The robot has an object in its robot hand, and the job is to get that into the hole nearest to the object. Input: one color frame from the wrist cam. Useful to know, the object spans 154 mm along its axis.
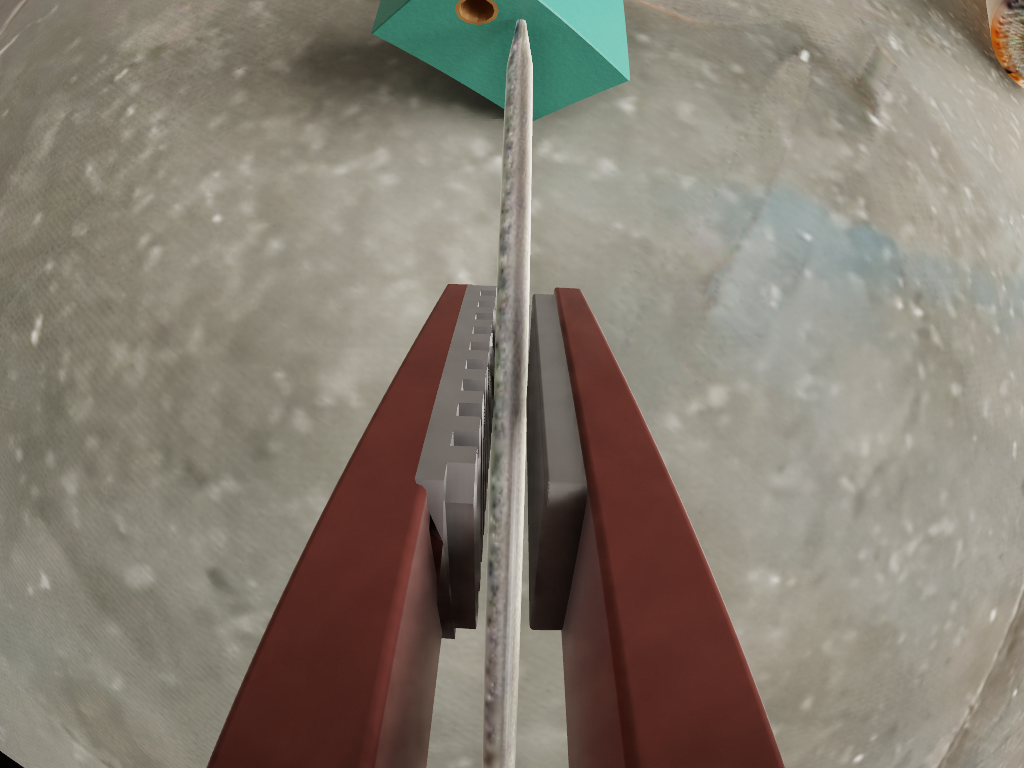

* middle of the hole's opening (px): (476, 10)
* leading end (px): (521, 22)
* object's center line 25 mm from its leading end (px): (518, 107)
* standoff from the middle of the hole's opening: 1.5 mm
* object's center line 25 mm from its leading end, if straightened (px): (515, 109)
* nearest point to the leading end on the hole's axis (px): (476, 14)
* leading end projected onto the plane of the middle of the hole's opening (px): (521, 17)
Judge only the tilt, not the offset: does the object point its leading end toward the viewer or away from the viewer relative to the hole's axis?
away
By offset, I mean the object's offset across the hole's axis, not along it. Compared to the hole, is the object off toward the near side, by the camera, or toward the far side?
Toward the far side, 1.3 mm.
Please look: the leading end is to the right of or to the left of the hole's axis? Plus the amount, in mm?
9.7 mm right
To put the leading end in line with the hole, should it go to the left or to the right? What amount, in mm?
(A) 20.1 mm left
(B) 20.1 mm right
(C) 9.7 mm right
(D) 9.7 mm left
D
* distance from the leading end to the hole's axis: 9.7 mm
